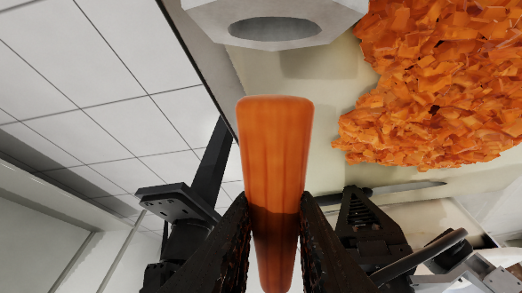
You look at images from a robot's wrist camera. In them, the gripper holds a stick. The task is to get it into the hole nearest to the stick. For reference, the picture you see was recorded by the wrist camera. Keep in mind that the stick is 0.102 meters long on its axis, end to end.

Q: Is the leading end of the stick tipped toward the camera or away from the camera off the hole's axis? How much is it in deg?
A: 8.1° toward
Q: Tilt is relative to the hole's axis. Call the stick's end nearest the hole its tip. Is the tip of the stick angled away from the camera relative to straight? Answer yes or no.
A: no
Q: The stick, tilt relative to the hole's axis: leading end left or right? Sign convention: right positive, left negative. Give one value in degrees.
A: 0.5
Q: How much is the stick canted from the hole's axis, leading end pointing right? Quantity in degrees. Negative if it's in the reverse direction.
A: 0.5
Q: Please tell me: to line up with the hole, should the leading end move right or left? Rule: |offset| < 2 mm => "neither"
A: neither
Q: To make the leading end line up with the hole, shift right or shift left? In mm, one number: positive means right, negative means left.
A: 0.7
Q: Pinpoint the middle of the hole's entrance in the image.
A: (275, 31)
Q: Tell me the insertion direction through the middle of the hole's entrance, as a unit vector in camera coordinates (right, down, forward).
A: [-0.01, -0.98, -0.20]
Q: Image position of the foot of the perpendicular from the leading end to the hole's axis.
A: (276, 95)
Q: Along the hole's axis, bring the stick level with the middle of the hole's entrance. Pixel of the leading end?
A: (273, 31)
